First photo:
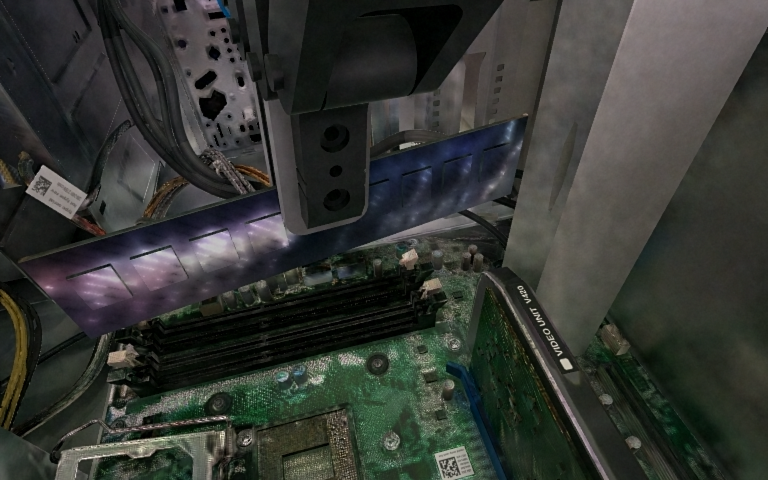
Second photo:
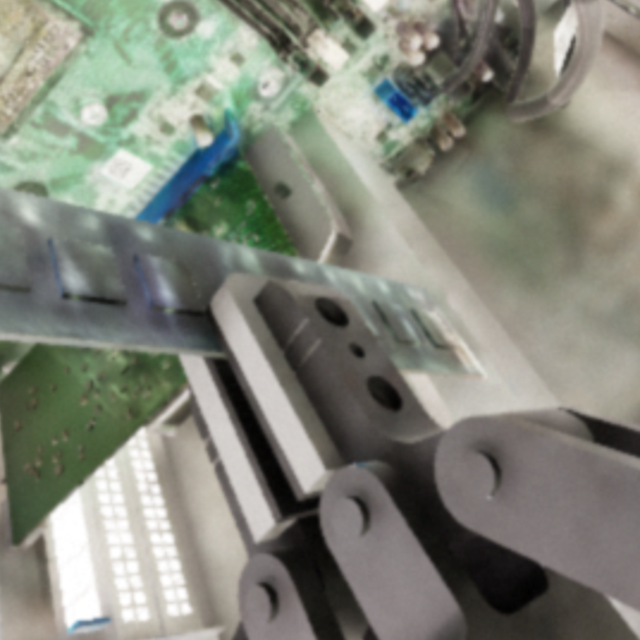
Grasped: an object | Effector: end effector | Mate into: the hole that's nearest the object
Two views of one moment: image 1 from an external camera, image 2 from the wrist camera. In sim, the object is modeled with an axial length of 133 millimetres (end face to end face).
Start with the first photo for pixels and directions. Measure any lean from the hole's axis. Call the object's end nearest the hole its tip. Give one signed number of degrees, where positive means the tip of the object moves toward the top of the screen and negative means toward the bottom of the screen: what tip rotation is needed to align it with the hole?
-6

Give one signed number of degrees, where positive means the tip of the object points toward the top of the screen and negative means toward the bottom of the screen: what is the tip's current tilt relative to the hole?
6

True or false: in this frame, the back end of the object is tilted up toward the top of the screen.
False

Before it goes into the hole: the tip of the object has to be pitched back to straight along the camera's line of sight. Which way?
Toward the lens

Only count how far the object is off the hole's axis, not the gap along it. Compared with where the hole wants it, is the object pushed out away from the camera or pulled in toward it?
Pushed out

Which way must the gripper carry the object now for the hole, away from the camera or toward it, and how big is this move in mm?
Toward the camera, 15.4 mm.

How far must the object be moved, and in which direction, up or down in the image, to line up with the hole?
6.7 mm down

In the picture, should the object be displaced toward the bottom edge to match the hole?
Yes

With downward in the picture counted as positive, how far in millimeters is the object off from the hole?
-6.7 mm
